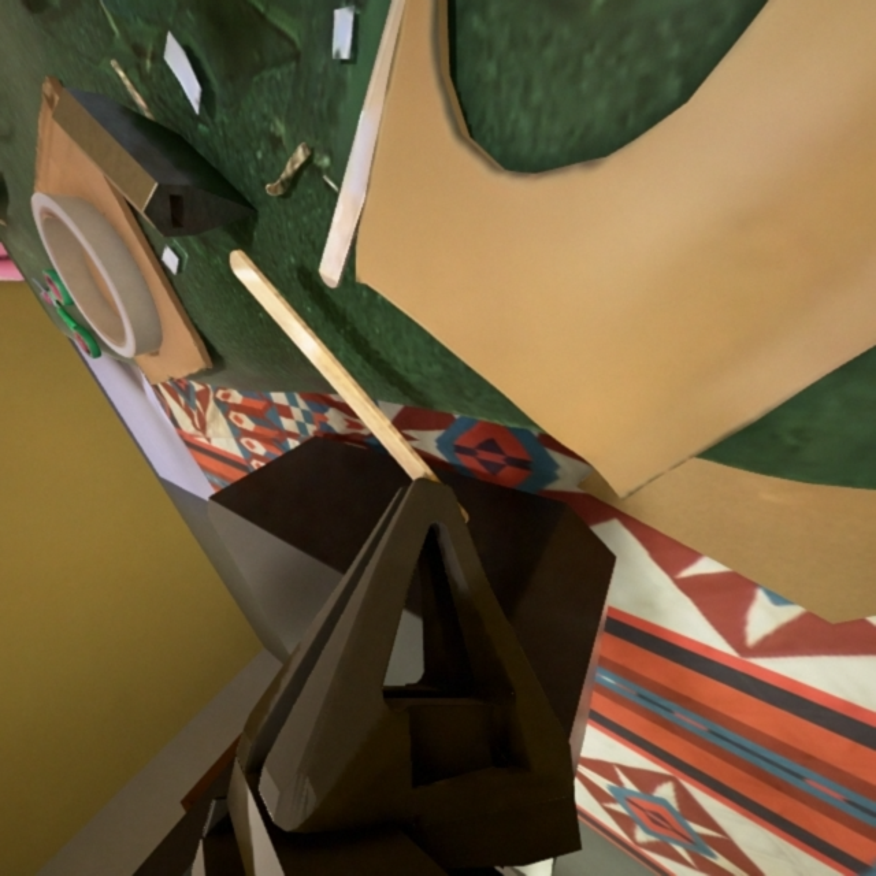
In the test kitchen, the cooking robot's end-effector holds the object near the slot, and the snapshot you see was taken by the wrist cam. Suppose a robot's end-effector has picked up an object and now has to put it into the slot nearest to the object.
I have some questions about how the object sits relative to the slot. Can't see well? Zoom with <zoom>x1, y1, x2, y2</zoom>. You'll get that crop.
<zoom>130, 100, 370, 340</zoom>
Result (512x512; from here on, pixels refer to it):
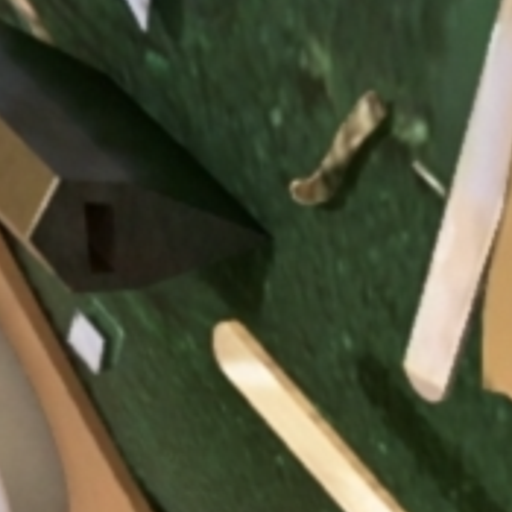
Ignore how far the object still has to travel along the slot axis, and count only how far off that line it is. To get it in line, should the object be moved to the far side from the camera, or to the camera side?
To the far side from the camera, 4.4 mm.
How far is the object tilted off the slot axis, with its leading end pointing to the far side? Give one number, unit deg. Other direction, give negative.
-9
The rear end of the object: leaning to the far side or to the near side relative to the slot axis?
far side
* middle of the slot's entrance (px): (101, 239)
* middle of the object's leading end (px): (219, 333)
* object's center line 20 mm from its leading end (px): (305, 434)
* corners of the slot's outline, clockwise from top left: (83, 202), (113, 203), (117, 273), (90, 273)
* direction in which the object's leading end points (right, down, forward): [-0.64, -0.76, -0.07]
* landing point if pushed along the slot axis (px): (95, 206)
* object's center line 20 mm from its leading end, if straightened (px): (304, 420)
